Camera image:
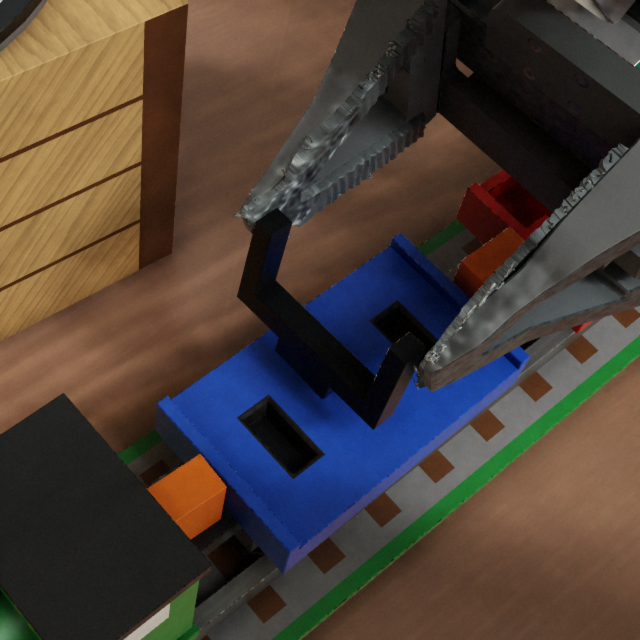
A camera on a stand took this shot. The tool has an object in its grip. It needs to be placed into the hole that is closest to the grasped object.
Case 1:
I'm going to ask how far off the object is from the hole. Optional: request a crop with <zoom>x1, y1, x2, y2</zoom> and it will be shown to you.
<zoom>160, 230, 440, 510</zoom>
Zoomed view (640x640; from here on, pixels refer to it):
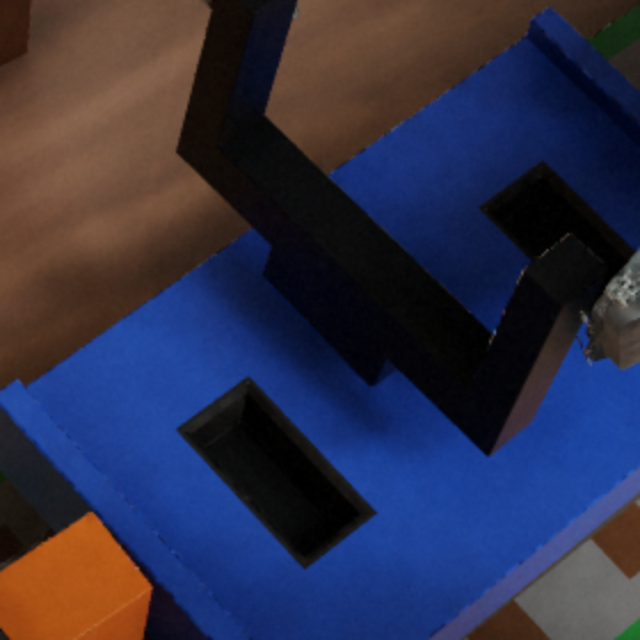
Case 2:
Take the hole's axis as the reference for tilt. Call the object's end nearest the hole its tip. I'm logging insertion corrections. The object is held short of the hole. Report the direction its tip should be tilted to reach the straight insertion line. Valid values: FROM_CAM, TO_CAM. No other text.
FROM_CAM
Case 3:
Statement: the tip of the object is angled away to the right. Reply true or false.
false
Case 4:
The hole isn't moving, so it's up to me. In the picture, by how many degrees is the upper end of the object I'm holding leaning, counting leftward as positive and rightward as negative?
-2.8°
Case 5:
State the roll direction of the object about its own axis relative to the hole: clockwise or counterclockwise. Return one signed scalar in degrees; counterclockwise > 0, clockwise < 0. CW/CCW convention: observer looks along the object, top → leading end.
2.2
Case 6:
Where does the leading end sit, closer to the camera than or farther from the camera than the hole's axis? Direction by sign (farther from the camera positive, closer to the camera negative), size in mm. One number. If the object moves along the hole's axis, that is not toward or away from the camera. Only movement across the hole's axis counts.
16.1
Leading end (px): (336, 323)
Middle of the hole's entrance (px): (276, 471)
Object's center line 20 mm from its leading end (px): (369, 234)
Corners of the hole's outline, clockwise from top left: (187, 430), (247, 386), (364, 511), (305, 558)
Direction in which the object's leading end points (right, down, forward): [-0.20, 0.55, 0.81]
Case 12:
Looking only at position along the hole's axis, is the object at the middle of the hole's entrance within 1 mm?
No
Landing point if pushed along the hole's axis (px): (325, 364)
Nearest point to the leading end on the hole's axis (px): (286, 431)
